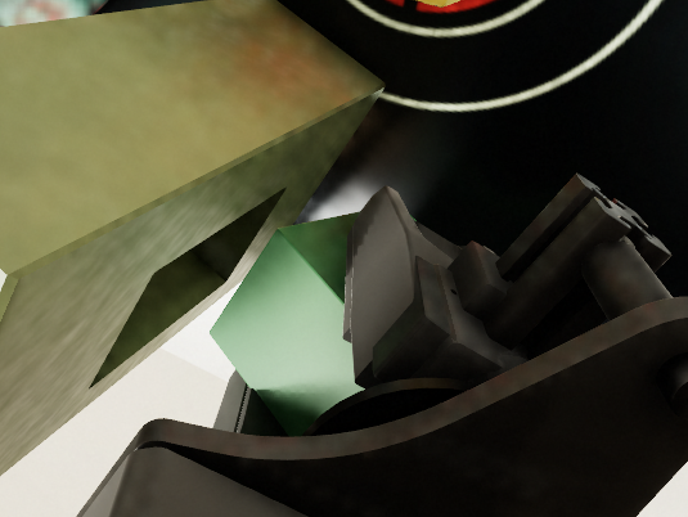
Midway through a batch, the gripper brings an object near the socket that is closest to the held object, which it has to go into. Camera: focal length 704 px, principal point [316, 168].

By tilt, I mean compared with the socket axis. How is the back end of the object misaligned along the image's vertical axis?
Tilted down

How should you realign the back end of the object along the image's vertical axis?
Tilt it up

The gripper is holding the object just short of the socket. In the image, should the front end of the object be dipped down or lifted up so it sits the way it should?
down

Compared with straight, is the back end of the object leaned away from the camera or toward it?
Toward the camera

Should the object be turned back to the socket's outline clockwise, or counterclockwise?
counterclockwise

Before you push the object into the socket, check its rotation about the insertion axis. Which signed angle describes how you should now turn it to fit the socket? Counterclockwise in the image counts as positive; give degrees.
+3°

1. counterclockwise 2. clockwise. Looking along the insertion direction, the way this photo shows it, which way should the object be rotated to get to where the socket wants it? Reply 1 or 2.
1

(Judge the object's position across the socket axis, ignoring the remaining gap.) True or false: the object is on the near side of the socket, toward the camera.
False

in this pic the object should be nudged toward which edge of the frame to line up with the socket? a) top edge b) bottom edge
b

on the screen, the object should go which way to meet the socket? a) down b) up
a

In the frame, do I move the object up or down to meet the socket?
down
